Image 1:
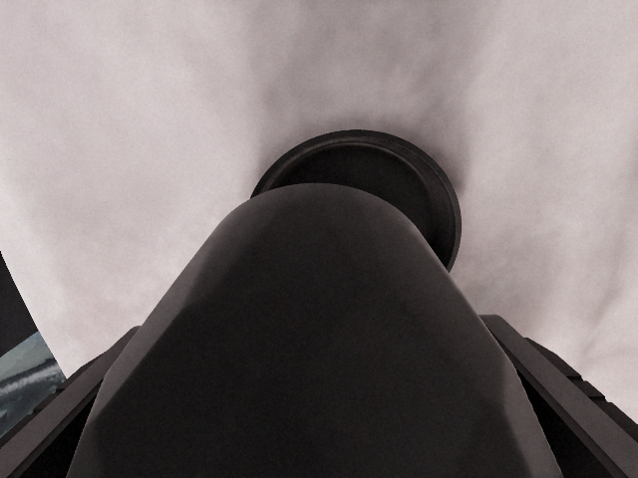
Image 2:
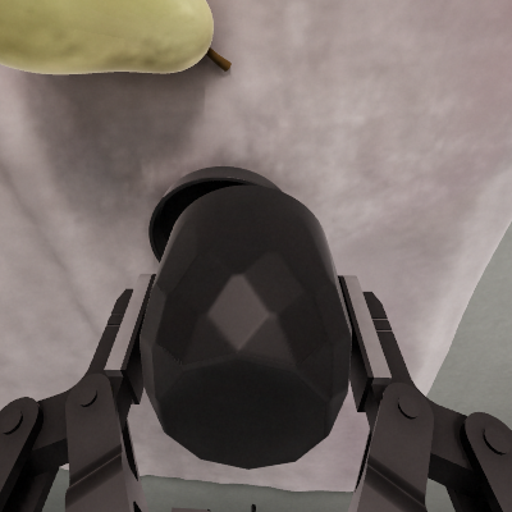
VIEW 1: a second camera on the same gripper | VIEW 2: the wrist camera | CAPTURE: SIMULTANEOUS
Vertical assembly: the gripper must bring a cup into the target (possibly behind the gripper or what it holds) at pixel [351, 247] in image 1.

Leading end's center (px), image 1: (316, 296)
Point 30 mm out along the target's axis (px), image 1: (363, 292)
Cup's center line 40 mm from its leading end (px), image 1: (313, 437)
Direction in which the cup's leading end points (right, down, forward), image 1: [0.01, -0.47, 0.88]
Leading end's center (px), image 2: (247, 256)
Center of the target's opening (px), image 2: (223, 242)
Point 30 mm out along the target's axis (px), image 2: (218, 288)
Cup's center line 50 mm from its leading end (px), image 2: (244, 357)
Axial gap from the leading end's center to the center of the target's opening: 18.6 mm
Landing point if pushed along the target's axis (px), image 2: (248, 230)
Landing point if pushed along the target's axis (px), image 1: (317, 268)
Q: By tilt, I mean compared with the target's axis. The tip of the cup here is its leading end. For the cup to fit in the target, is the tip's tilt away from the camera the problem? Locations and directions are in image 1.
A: No
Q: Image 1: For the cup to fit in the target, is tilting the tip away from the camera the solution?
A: Yes
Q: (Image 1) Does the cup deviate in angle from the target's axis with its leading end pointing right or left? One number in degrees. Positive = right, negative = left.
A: 0.7
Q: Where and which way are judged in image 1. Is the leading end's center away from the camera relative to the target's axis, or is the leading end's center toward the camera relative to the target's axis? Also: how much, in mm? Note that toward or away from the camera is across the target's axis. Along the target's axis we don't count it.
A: Away, 7.7 mm
